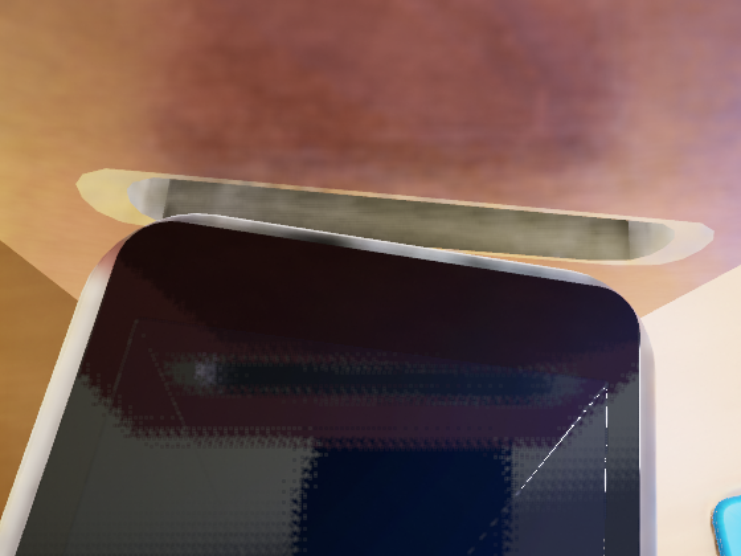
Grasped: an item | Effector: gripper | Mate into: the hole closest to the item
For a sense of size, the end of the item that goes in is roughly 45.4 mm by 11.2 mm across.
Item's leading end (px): [396, 250]
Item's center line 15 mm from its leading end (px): [367, 432]
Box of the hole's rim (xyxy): [129, 179, 674, 260]
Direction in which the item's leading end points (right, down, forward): [0.08, -0.88, 0.47]
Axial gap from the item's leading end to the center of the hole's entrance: 2.5 mm
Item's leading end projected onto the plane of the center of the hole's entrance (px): [398, 222]
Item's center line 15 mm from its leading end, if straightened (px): [382, 435]
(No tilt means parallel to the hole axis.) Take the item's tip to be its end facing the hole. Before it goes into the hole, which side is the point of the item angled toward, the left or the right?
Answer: It's angled toward the right.
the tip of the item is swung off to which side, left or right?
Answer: right
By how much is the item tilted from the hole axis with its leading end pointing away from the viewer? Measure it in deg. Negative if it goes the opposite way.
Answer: 5.1
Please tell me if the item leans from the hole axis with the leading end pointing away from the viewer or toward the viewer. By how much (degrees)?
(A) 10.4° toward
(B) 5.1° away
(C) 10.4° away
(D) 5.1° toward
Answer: B
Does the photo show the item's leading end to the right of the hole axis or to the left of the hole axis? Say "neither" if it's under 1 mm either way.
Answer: Left
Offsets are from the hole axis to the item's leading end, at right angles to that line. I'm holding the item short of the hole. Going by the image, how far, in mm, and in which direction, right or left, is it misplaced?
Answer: 1.5 mm, left
